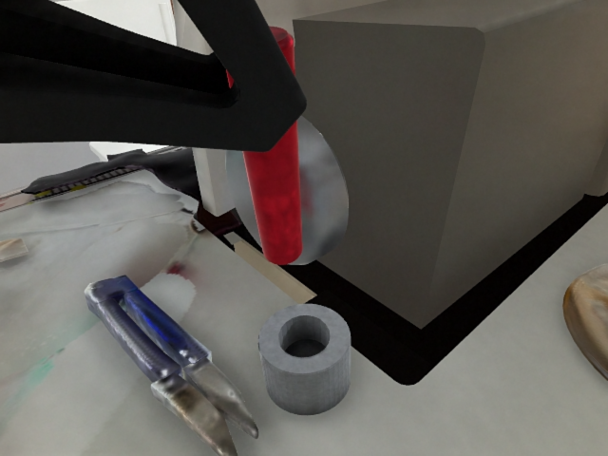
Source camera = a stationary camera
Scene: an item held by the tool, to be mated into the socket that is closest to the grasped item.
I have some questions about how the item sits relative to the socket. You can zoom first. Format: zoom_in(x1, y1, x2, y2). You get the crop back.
zoom_in(130, 40, 470, 380)
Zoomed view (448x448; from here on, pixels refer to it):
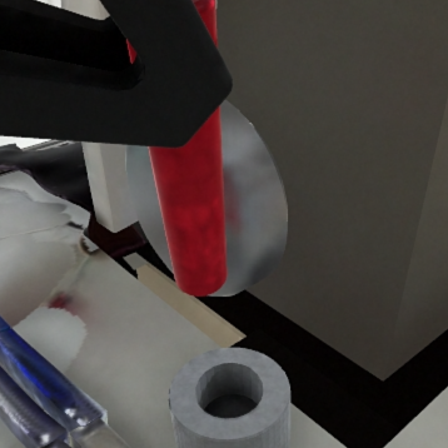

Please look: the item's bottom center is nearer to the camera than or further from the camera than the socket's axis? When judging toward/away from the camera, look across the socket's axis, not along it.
further

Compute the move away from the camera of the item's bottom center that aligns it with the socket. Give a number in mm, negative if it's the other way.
-8.4

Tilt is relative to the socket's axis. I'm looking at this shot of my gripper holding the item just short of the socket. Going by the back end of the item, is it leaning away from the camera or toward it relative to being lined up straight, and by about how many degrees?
Toward the camera, 11°

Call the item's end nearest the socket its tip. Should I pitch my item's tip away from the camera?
No.

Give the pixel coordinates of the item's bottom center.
(201, 274)

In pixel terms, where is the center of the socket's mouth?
(229, 389)

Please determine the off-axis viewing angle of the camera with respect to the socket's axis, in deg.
43°

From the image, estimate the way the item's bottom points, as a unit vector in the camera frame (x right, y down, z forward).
[0.05, 0.72, 0.69]

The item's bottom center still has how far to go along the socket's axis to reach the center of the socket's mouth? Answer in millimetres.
29.9 mm

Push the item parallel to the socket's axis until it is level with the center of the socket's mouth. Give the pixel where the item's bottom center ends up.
(211, 366)

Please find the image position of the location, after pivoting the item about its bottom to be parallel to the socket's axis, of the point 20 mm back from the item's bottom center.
(192, 199)
